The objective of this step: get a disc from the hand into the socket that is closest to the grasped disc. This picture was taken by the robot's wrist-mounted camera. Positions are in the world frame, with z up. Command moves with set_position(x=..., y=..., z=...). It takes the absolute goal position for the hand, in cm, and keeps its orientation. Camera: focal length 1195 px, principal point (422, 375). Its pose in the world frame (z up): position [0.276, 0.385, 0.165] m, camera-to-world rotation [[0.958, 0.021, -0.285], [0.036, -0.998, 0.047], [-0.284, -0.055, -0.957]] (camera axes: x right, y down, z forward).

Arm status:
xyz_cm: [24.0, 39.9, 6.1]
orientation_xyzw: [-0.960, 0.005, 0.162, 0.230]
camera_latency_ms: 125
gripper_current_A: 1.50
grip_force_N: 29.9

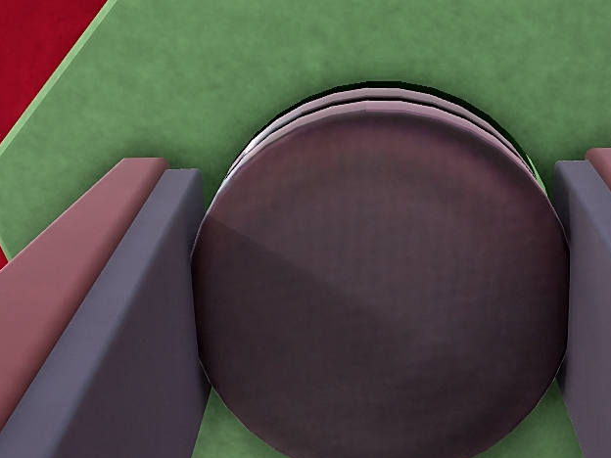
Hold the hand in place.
set_position(x=24.0, y=39.9, z=6.1)
